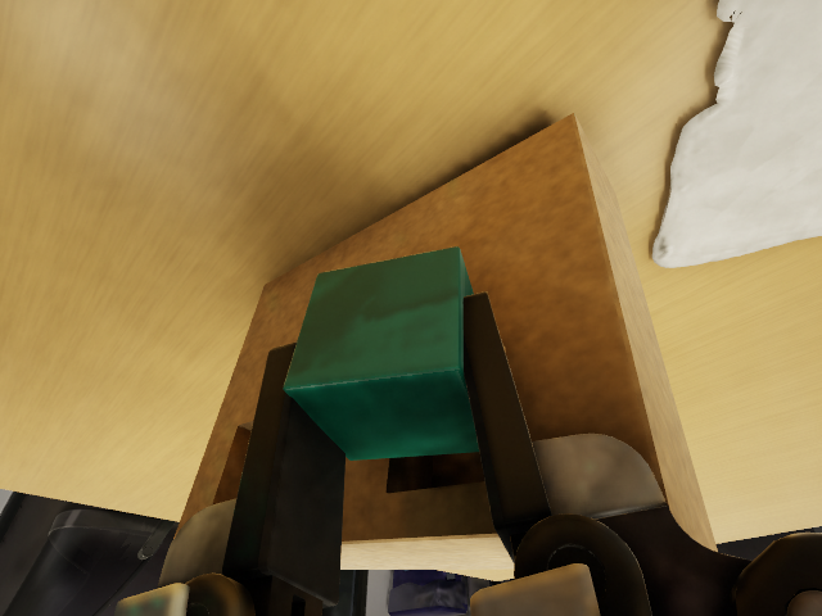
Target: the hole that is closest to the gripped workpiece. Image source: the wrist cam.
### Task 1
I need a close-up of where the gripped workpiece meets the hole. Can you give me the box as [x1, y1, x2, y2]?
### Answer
[220, 160, 590, 530]
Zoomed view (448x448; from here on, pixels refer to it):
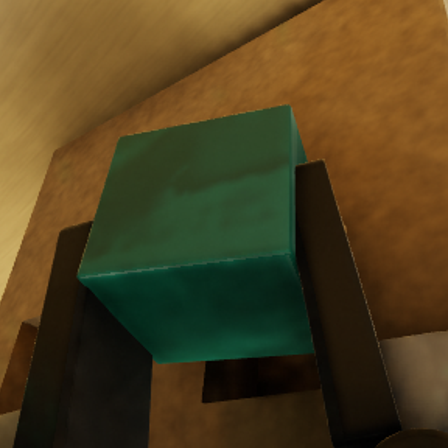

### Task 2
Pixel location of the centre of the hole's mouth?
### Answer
(273, 313)

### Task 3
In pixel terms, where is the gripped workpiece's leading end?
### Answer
(244, 285)

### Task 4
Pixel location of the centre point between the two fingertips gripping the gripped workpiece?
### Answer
(212, 230)

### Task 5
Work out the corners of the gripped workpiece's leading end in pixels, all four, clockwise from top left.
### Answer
(178, 233), (324, 213), (331, 353), (156, 365)

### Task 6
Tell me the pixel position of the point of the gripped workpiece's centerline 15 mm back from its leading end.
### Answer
(217, 235)

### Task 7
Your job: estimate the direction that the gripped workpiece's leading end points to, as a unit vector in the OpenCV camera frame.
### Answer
[0.30, 0.66, 0.69]

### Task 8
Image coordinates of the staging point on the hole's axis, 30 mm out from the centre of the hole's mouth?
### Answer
(157, 239)

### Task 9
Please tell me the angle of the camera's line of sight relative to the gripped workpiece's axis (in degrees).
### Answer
36

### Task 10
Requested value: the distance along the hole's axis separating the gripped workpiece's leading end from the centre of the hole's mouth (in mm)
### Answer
7.2

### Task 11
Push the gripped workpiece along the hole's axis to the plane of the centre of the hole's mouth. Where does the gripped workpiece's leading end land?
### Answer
(268, 300)

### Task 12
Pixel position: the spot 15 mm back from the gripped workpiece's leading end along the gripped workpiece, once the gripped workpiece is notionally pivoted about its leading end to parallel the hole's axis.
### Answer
(188, 248)

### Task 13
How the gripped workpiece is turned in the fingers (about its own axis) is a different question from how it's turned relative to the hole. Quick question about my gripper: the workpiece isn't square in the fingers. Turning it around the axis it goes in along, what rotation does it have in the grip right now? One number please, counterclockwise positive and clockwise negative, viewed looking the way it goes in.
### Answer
-8°

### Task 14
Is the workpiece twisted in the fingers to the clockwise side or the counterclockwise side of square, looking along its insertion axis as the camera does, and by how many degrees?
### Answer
the clockwise side, 8 degrees

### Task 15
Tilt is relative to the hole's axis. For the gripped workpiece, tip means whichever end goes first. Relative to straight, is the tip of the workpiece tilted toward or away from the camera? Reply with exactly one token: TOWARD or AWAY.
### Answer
AWAY

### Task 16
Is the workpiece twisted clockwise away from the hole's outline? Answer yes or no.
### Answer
No

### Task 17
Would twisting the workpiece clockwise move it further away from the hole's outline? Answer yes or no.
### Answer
No

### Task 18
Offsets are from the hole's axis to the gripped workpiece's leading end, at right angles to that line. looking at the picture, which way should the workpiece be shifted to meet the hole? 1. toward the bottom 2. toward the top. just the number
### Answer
1

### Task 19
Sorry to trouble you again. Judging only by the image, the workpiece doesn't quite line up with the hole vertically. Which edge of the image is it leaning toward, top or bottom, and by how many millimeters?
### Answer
Top, 1.4 mm

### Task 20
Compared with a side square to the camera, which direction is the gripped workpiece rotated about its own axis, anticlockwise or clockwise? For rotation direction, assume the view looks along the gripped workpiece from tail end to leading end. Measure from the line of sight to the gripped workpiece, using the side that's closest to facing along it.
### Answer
Clockwise

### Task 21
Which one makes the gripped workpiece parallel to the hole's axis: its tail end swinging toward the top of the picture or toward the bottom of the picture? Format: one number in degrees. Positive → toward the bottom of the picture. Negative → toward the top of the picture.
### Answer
+16

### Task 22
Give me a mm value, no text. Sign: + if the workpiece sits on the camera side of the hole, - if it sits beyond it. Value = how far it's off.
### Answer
-2.7

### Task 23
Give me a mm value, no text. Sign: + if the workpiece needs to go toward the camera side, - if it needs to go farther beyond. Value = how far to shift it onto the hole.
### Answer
2.7

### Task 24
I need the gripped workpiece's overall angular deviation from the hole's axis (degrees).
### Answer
21
